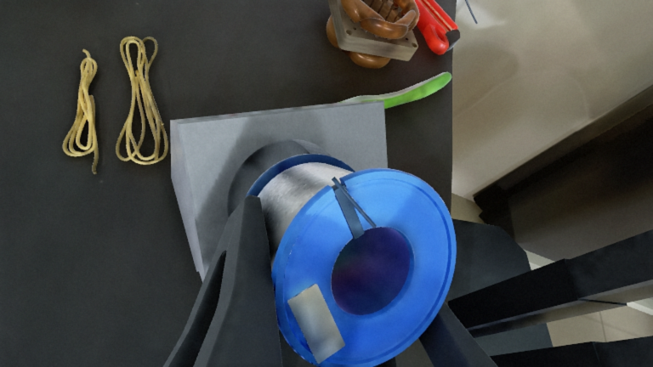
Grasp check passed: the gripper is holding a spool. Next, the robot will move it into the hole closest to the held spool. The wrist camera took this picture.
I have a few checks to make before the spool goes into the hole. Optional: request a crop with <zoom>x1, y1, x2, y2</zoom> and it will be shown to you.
<zoom>160, 80, 420, 340</zoom>
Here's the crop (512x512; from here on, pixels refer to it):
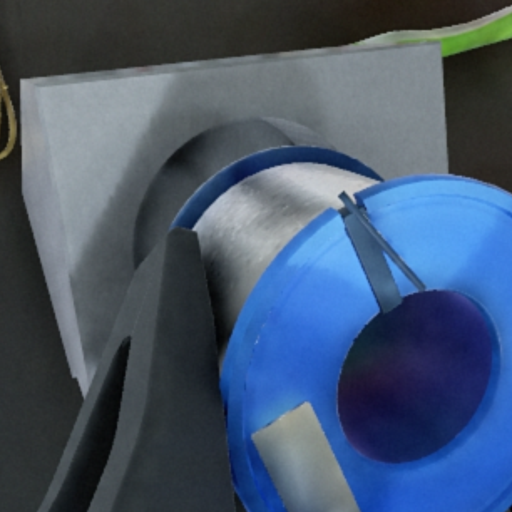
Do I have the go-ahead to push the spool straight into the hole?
No. Shift the spool 2.7 mm right and 2.0 mm up in the image. Then push it straight in.
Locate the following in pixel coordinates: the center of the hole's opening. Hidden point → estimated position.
[258, 241]
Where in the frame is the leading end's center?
[292, 284]
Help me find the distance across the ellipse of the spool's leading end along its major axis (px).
283 px
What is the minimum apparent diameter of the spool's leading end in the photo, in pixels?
248 px
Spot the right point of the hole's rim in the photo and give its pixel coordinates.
[367, 229]
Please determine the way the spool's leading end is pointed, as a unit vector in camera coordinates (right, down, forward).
[-0.42, -0.18, 0.89]
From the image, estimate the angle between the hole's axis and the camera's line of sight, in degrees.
23.7°
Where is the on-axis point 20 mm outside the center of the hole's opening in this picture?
[297, 265]
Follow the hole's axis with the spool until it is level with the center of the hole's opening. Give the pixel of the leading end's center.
[245, 252]
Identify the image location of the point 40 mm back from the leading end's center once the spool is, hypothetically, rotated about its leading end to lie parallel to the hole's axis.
[420, 373]
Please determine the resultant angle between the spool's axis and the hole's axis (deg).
0.8°
